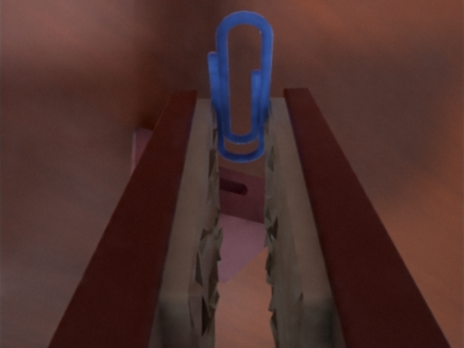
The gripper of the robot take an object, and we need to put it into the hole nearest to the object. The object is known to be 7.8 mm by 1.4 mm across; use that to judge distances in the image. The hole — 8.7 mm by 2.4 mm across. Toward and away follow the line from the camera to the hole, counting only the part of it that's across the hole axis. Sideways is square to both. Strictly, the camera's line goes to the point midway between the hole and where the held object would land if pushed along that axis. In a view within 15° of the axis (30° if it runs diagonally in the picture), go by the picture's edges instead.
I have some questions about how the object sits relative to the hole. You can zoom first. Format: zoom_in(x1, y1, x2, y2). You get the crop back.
zoom_in(150, 0, 410, 260)
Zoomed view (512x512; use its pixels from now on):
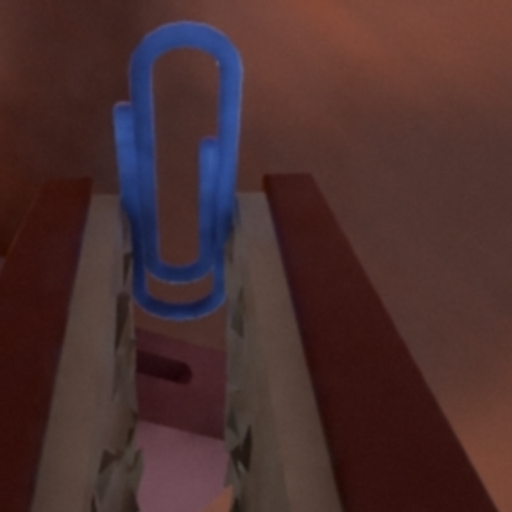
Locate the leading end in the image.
x=179, y=316
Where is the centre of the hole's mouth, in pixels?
x=146, y=363
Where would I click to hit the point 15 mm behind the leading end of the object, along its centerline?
x=177, y=187
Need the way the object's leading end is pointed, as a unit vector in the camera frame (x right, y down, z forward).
[0.03, 0.56, 0.83]
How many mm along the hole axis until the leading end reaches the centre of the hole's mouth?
7.0 mm
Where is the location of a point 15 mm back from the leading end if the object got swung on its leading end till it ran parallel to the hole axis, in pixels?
x=275, y=196
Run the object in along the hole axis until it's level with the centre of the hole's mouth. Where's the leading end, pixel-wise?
x=144, y=361
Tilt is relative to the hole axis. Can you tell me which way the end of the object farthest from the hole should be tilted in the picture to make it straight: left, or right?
Right
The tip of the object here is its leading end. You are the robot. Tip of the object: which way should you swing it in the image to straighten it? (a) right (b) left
b
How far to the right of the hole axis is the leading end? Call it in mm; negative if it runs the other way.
-0.3
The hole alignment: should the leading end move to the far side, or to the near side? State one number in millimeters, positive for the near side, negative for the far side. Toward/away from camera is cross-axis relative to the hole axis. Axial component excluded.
0.0
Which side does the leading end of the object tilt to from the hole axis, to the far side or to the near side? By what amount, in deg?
16° to the far side
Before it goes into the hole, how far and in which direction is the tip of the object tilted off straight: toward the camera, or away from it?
16° away from the camera
